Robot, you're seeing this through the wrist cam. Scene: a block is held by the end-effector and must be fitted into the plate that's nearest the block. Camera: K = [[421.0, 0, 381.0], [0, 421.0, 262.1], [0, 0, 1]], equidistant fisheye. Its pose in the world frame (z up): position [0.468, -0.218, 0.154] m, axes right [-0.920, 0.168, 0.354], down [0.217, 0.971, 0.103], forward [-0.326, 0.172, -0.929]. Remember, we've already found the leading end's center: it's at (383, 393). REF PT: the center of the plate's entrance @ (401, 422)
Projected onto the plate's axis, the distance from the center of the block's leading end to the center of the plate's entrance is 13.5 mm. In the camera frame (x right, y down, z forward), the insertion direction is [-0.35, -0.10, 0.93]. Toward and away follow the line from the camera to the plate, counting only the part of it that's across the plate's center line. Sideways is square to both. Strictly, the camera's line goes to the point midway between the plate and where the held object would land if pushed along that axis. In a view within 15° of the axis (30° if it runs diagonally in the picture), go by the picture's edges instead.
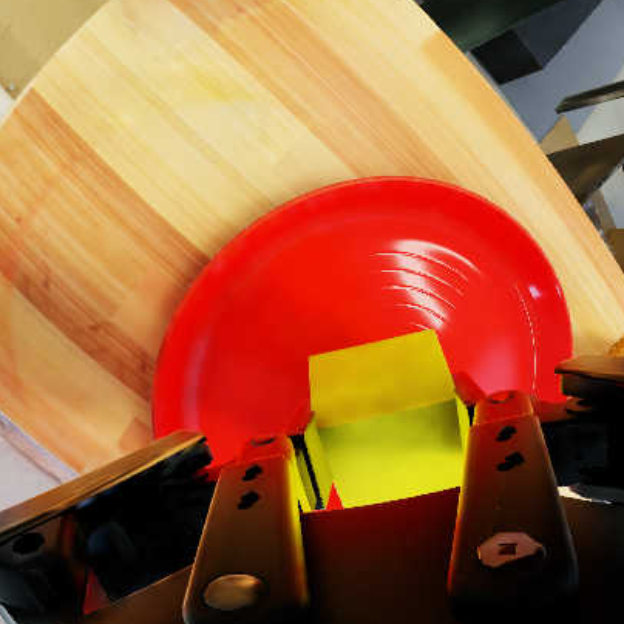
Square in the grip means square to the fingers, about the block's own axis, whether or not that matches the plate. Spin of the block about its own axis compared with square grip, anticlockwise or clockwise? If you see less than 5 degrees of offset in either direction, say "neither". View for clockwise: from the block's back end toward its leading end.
neither

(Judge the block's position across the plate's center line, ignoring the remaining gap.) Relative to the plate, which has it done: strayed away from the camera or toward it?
toward

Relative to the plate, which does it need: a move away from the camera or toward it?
away

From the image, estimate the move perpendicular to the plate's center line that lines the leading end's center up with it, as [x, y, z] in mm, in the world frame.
[-8.6, 21.9, 0.0]

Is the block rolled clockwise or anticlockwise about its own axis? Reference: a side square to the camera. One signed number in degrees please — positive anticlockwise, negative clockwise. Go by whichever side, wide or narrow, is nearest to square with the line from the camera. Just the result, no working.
+3.5

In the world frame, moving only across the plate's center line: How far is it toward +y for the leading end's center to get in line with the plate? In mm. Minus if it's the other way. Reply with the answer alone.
+21.9

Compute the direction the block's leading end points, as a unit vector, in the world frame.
[-0.29, -0.11, -0.95]

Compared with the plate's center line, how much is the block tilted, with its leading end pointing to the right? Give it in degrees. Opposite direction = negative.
+17.8
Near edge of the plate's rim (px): (241, 239)
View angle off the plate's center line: 36.1 degrees
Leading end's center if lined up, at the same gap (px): (416, 438)
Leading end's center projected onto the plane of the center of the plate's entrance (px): (370, 379)
